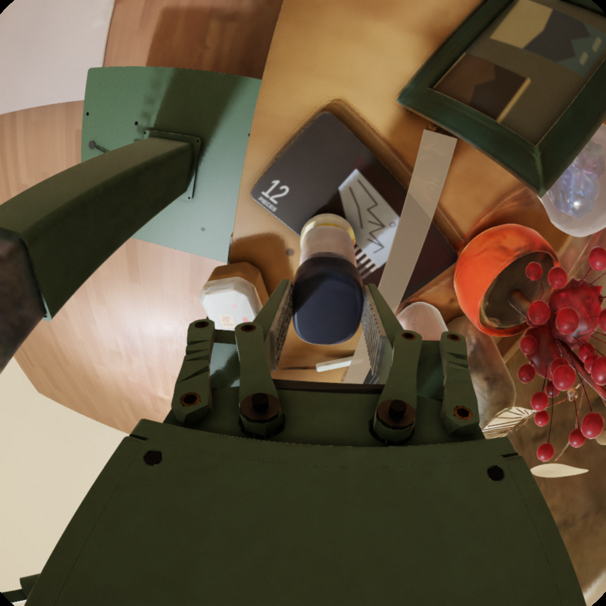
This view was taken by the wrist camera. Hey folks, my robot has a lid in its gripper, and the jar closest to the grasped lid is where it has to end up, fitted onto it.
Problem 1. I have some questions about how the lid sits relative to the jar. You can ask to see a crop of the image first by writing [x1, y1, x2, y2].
[260, 210, 400, 350]
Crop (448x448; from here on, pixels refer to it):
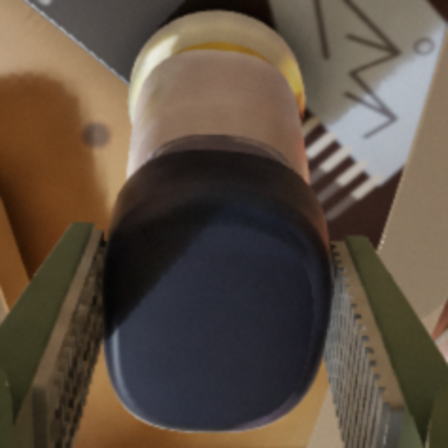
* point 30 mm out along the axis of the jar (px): [218, 325]
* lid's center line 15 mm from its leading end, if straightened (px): [217, 325]
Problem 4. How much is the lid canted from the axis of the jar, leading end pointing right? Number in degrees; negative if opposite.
0
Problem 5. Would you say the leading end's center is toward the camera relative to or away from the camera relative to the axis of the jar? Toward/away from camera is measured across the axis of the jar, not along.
toward
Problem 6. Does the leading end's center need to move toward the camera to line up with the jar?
no
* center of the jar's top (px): [217, 239]
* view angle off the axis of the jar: 35°
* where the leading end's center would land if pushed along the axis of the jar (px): [216, 224]
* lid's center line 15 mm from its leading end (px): [216, 325]
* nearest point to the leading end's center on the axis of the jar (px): [218, 294]
